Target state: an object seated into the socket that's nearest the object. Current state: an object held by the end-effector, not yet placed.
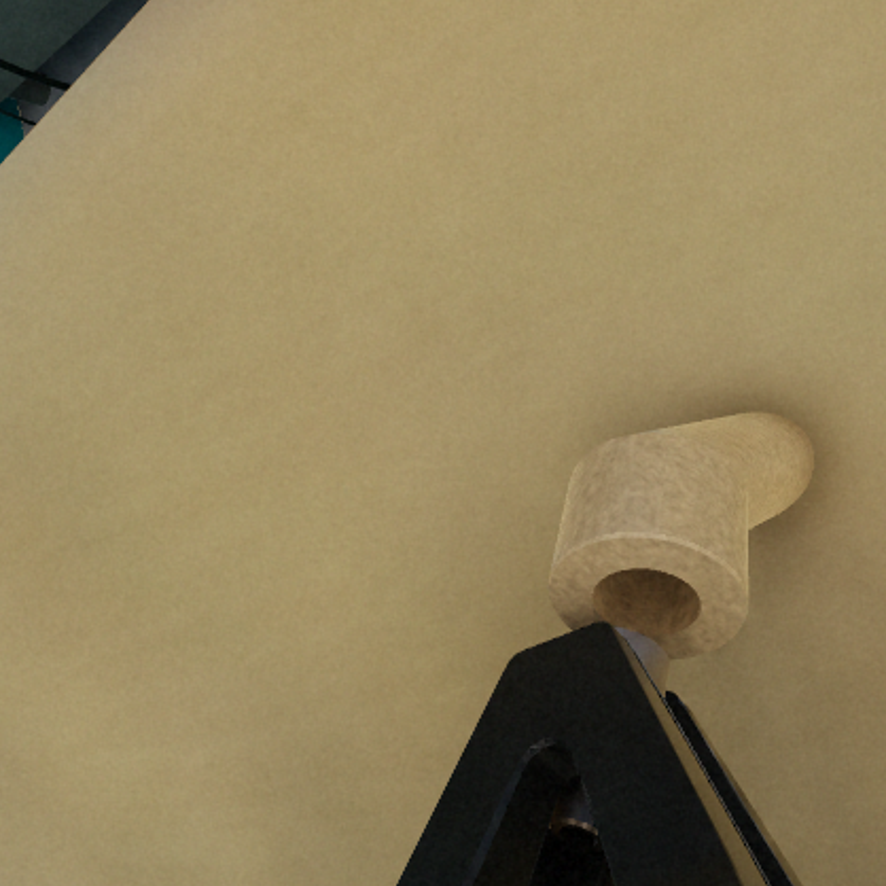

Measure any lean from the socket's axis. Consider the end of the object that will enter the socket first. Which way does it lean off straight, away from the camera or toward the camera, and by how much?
Toward the camera, 2°

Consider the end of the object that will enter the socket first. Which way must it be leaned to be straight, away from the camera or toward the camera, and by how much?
Away from the camera, 2°

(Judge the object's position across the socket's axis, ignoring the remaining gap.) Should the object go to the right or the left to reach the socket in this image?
The right

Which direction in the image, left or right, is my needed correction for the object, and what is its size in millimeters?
Right, 2.0 mm

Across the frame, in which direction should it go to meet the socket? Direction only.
right

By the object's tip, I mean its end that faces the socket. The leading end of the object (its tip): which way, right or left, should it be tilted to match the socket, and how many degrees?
Left, 6°

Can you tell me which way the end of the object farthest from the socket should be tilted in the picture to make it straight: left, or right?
Right

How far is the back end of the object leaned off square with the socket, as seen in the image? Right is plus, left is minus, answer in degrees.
-6°

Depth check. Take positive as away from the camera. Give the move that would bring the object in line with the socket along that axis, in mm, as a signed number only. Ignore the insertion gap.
-6.6
